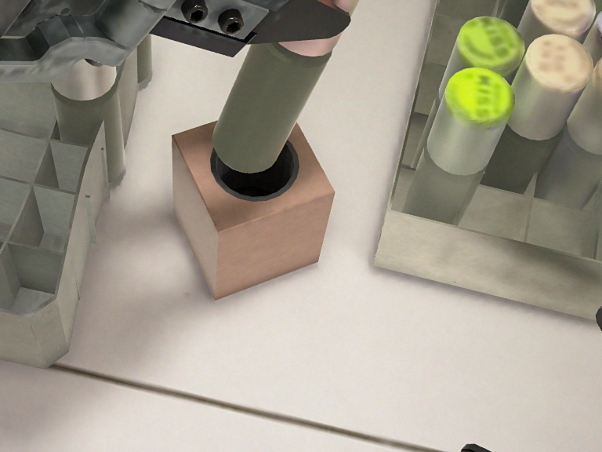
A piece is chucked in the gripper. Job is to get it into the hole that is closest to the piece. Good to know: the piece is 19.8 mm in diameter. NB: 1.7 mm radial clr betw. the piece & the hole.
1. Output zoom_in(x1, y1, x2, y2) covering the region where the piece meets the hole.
zoom_in(130, 20, 390, 280)
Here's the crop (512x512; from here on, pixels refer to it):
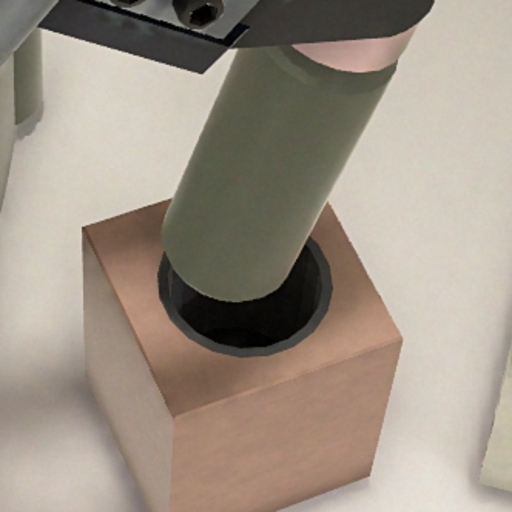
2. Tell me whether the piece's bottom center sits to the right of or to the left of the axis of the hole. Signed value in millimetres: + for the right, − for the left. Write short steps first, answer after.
Bottom at (222, 253), hole at (245, 281)
Gap along the axis ≈ 8.3 mm
Pushed straight in, it lands at (220, 283)
Its miss has a component of 25.0 px to the left
Scale that way ≈ 6.63 px/mm
Offset = 25.0 / 6.63 = 3.8 mm
Answer: -3.8
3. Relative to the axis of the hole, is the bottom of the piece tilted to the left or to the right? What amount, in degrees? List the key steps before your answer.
Bottom at (222, 253)
30 mm back along its center line: (286, 120)
If it were straight, that would be at (233, 132)
The difference has a component of 52.0 px to the right
At about 7.38 px/mm, that's 52.0 / 7.38 = 7.0 mm
Its top leans asin(7.0 / 30) = 13° that way, so its bottom points to the left
Answer: left, 13°
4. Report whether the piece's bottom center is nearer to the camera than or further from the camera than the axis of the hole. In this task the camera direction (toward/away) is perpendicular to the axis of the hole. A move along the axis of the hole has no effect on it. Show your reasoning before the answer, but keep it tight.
Bottom at (222, 253), hole at (245, 281)
Gap along the axis ≈ 8.3 mm
Pushed straight in, it lands at (220, 283)
Its miss has a component of 4.5 px nearer to the camera
Scale that way ≈ 5.6 px/mm
Offset = 4.5 / 5.6 = 0.8 mm
Answer: nearer
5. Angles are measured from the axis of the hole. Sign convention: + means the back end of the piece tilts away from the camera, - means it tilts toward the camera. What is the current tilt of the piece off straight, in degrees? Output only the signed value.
+7
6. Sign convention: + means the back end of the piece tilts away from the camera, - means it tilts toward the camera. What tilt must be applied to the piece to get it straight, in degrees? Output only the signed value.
-7
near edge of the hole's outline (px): (239, 348)
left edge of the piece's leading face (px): (159, 237)
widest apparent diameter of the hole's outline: 153 px
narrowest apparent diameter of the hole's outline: 129 px
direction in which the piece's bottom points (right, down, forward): [-0.33, 0.55, 0.77]
